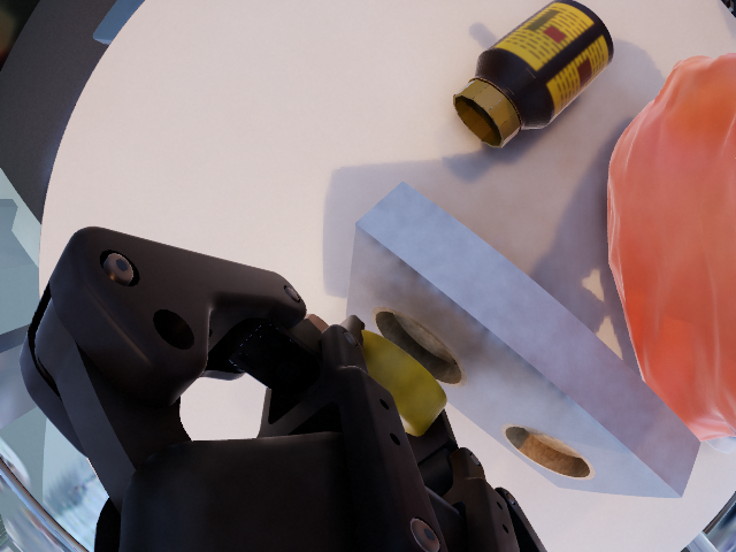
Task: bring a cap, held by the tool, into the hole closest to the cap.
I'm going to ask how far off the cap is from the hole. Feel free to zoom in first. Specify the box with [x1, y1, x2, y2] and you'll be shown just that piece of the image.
[330, 170, 560, 400]
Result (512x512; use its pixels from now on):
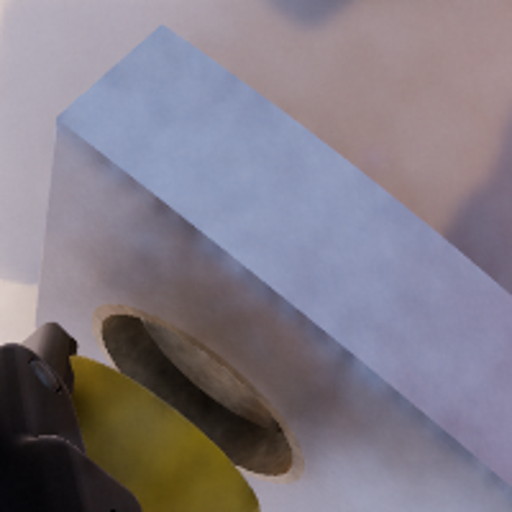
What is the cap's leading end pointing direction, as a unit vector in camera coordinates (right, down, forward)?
[0.65, -0.66, 0.37]
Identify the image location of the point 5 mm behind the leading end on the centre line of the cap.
(140, 462)
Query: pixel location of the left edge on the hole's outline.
(101, 324)
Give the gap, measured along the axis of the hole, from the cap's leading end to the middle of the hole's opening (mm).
11.9
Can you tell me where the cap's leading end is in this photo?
(160, 439)
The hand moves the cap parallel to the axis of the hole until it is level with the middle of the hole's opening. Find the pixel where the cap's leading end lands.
(204, 386)
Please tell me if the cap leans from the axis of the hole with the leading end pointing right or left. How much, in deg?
0 degrees
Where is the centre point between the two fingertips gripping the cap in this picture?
(111, 450)
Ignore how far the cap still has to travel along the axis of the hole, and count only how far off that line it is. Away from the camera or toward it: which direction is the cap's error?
Toward the camera.
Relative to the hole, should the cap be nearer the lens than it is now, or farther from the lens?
Farther
